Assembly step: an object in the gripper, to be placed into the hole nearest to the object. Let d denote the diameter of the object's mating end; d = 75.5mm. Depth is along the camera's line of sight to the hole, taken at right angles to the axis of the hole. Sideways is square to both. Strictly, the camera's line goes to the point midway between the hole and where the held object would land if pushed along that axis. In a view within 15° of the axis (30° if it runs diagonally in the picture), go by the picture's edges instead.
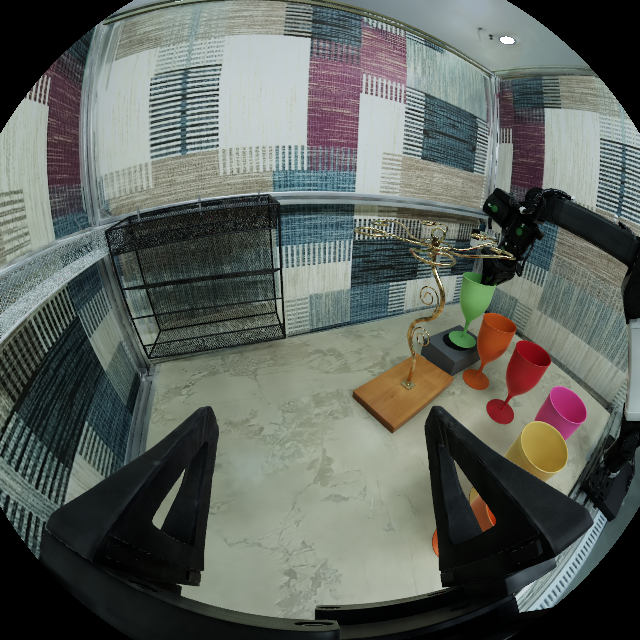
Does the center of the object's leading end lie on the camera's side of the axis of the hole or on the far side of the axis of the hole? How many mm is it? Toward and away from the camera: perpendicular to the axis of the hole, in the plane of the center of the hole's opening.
Unclear from this view: somewhere between 10 mm to the camera's side and 12 mm to the far side. A closer look or another angle would help.
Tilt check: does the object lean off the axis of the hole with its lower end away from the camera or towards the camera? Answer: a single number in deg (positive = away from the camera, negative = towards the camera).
-1
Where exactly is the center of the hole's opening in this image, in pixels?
[456, 341]
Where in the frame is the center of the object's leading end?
[462, 339]
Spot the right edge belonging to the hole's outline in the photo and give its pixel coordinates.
[469, 346]
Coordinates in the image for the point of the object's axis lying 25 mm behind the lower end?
[465, 331]
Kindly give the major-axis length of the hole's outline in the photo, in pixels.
29
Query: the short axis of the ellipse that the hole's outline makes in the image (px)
15
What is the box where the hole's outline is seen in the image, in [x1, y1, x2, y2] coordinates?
[442, 333, 469, 350]
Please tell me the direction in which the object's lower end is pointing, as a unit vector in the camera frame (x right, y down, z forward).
[-0.01, 0.86, 0.50]
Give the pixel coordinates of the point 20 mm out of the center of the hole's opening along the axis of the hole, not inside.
[458, 335]
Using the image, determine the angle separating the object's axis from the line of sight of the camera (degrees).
61
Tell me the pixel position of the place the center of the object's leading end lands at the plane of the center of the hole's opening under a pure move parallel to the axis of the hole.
[460, 343]
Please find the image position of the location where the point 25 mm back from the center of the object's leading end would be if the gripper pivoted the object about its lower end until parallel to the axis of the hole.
[465, 331]
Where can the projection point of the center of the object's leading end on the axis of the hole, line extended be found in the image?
[457, 337]
